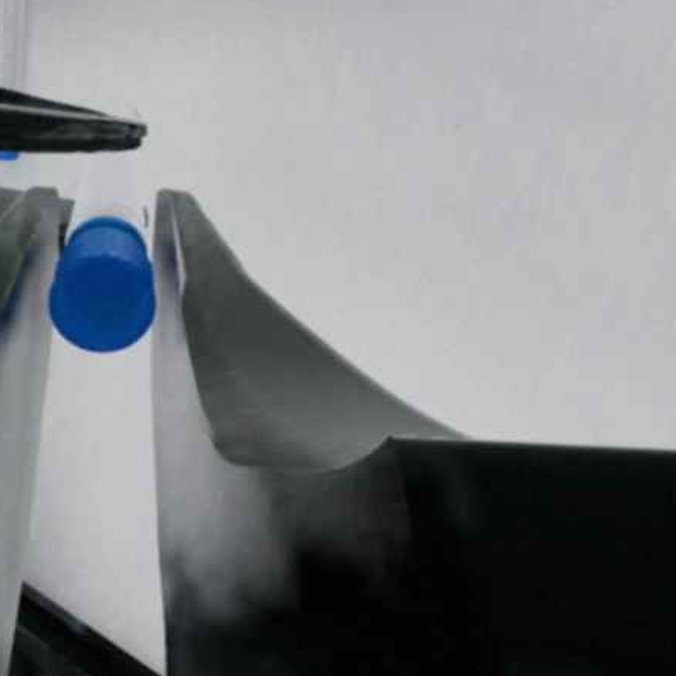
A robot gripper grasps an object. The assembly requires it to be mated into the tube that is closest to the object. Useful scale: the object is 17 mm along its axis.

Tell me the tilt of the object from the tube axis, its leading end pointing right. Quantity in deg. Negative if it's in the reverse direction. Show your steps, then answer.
Leading end at [106, 250]
10 mm back along its center line: [103, 281]
If it were straight, that would be at [104, 271]
The difference has a component of 1.0 px left
At about 7.96 px/mm, that's 1.0 / 7.96 = 0.1 mm
Its tail end leans asin(0.1 / 10) = 1° that way, so its leading end points right
Final answer: 1

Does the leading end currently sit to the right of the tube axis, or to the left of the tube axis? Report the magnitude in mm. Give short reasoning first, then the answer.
Leading end at [106, 250], tube at [106, 243]
Gap along the axis ≈ 13.4 mm
Pushed straight in, it lands at [108, 226]
Its miss has a component of 2.3 px right
Scale that way ≈ 6.75 px/mm
Offset = 2.3 / 6.75 = 0.3 mm
Final answer: right, 0.3 mm

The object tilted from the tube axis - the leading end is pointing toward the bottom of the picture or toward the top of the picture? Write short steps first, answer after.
Leading end at [106, 250]
10 mm back along its center line: [103, 281]
If it were straight, that would be at [104, 271]
The difference has a component of 10.1 px toward the bottom of the picture
At about 7.71 px/mm, that's 10.1 / 7.71 = 1.3 mm
Its tail end leans asin(1.3 / 10) = 7° that way, so its leading end points toward the top of the picture
Final answer: up

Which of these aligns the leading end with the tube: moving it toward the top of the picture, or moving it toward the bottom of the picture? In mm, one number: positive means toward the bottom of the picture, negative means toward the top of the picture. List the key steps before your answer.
Leading end at [106, 250], tube at [106, 243]
Gap along the axis ≈ 13.4 mm
Pushed straight in, it lands at [108, 226]
Its miss has a component of 16.8 px toward the top of the picture
Scale that way ≈ 6.58 px/mm
Offset = 16.8 / 6.58 = 2.6 mm
Final answer: 2.6
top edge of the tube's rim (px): [106, 205]
